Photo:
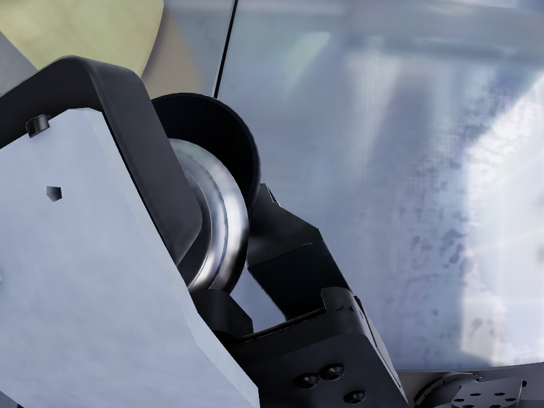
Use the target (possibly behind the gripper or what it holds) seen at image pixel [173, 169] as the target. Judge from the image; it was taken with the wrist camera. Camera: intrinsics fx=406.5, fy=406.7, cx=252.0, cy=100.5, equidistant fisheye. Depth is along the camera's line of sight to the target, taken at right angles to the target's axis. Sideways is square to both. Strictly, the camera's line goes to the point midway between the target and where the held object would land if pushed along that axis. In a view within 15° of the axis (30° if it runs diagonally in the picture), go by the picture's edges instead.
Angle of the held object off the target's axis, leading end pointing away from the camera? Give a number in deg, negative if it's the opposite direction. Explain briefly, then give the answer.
Leading end at [155, 232]
10 mm back along its center line: [139, 229]
If it were straight, that would be at [143, 228]
The difference has a component of 3.0 px away from the camera
At about 3.06 px/mm, that's 3.0 / 3.06 = 1.0 mm
Its rear end leans asin(1.0 / 10) = 6° that way, so its leading end points toward the camera
So: -6
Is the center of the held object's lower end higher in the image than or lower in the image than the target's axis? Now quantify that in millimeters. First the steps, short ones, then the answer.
Leading end at [155, 232], target at [173, 169]
Gap along the axis ≈ 8.0 mm
Pushed straight on, it lands at [164, 235]
Its miss has a component of 61.5 px down in the image
Scale that way ≈ 2.85 px/mm
Offset = 61.5 / 2.85 = 21.6 mm
So: lower, 21.6 mm
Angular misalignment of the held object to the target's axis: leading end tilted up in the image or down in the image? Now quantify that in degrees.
up, 7°
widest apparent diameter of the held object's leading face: 190 px
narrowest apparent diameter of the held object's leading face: 169 px
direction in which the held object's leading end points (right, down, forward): [0.28, 0.37, 0.89]
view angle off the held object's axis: 30°
